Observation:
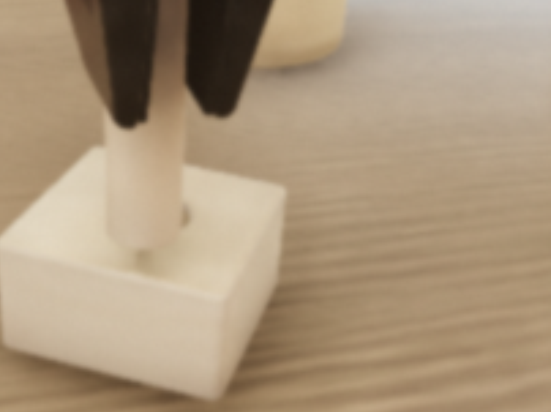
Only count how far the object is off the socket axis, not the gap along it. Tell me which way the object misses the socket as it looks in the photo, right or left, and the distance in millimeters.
Left, 1.4 millimeters
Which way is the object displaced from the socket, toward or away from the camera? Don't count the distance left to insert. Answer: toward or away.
toward
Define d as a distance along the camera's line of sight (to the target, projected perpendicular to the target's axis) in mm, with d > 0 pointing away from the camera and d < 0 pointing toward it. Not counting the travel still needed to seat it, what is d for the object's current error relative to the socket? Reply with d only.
-10.4
